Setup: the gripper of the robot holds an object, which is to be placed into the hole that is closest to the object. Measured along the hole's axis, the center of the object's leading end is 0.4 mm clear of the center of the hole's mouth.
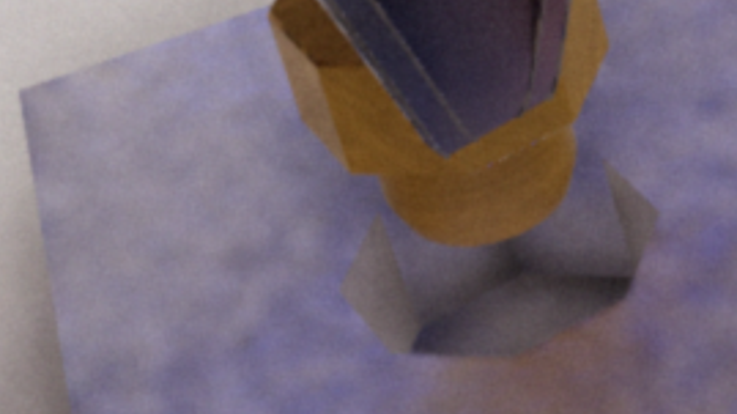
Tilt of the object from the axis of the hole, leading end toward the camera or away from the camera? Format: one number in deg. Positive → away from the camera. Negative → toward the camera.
-0.6
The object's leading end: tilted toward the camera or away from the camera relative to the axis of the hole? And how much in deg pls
0.6° toward
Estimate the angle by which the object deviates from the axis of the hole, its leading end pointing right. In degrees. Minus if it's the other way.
-1.1
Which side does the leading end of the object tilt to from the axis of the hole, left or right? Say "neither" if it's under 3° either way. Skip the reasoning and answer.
neither
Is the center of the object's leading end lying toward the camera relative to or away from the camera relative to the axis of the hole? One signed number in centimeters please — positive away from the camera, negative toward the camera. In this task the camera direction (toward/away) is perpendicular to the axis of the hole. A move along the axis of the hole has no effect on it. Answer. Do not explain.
0.71
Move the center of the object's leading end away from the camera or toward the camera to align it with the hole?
Toward
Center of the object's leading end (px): (487, 193)
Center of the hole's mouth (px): (497, 251)
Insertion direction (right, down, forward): [0.32, 0.77, 0.55]
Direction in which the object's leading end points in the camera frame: [0.30, 0.79, 0.54]
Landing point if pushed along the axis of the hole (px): (488, 197)
